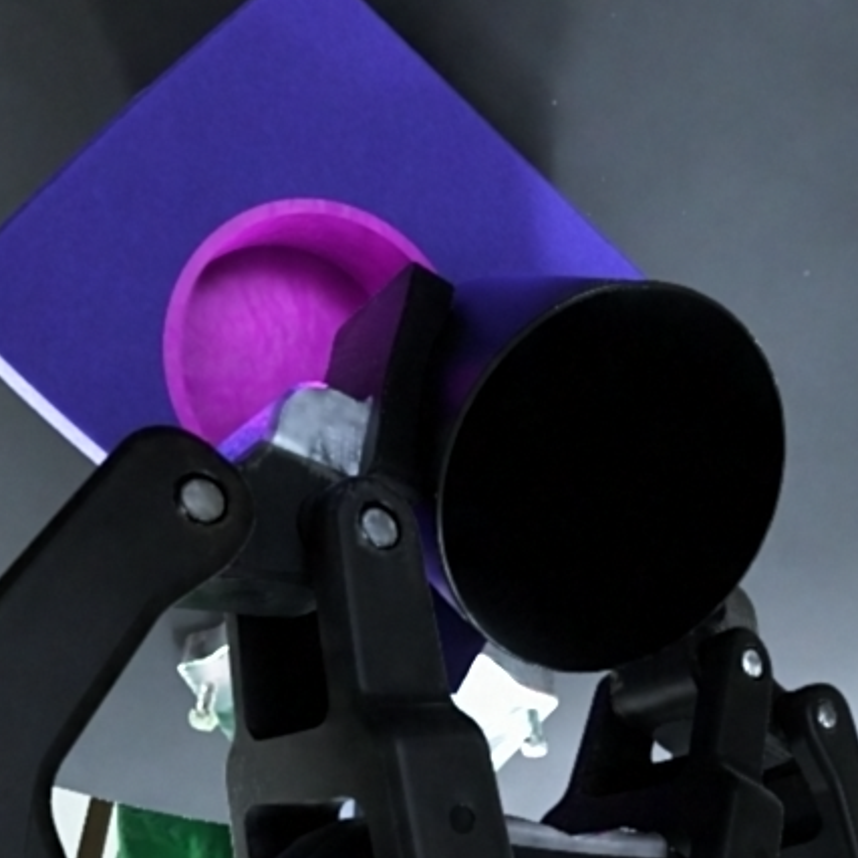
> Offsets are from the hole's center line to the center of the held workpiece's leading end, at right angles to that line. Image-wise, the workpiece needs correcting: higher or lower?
Higher
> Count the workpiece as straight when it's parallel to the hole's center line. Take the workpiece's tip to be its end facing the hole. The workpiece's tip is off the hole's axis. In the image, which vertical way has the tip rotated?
Up
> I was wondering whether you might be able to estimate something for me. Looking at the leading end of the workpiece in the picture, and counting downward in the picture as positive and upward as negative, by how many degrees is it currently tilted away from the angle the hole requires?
-14.0°
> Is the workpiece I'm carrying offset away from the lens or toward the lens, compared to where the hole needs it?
It's offset away from the lens.
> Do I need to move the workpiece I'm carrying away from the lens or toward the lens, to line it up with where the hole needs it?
I need to move it toward the lens.
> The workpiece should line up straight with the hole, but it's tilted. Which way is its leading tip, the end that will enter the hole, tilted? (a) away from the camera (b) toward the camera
a
